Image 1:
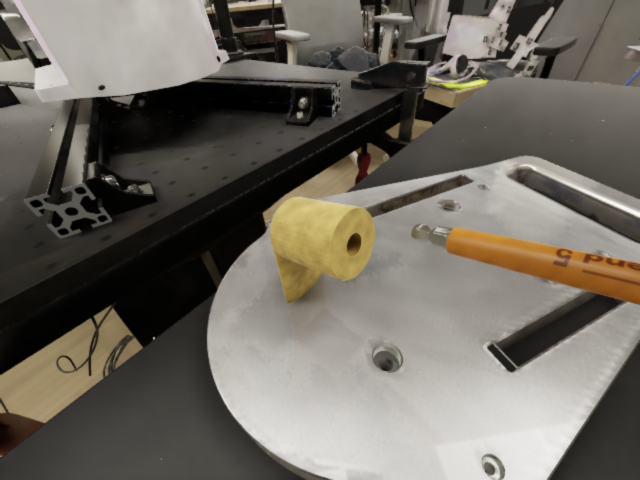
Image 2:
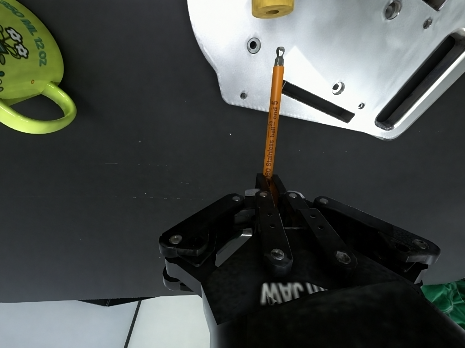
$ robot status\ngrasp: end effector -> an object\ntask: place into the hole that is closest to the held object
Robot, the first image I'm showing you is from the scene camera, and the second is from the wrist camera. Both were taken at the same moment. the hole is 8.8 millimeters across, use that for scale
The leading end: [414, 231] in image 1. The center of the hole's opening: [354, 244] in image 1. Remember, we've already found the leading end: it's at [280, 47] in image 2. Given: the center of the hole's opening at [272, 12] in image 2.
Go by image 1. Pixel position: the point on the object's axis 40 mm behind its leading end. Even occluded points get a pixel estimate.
[587, 271]
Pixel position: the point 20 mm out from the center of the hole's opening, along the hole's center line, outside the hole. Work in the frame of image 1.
[404, 258]
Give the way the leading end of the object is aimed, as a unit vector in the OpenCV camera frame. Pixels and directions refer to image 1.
[-0.66, -0.23, 0.71]
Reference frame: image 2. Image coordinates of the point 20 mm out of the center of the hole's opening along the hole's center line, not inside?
[271, 46]
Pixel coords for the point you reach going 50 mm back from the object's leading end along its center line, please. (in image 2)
[273, 122]
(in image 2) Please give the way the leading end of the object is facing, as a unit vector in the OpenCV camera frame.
[0.03, -0.93, -0.37]
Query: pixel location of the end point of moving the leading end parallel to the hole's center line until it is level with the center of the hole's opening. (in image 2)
[282, 7]
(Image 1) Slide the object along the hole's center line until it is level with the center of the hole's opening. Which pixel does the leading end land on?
[358, 220]
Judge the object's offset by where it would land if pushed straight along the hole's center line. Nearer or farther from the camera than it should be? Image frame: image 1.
nearer
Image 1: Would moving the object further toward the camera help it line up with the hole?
No
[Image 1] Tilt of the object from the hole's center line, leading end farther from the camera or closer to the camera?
farther
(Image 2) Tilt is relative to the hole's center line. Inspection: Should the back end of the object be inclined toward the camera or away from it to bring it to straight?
The back end should be inclined 3° away from the camera.
